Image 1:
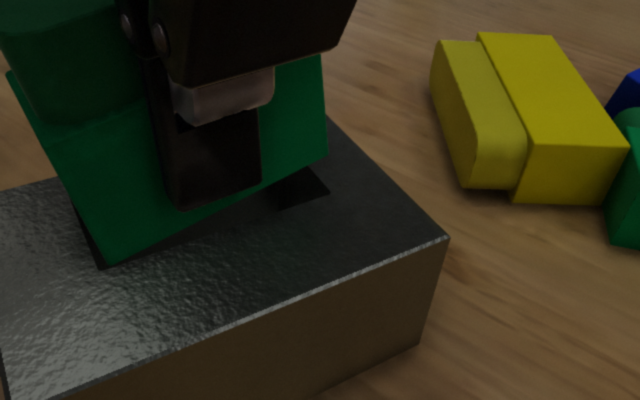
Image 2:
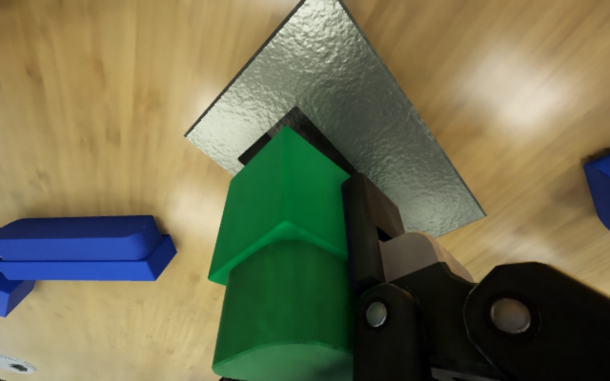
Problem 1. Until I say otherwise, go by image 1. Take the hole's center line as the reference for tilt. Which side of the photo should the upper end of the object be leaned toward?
The right.
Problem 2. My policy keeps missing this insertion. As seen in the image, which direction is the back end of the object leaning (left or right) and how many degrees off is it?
Left, 9 degrees
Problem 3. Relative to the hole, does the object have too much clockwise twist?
No.
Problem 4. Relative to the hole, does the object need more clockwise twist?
Yes.
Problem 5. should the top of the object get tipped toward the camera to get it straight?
no
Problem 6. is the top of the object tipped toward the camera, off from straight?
yes
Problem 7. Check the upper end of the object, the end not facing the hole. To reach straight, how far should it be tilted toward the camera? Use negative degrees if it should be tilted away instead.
-4°
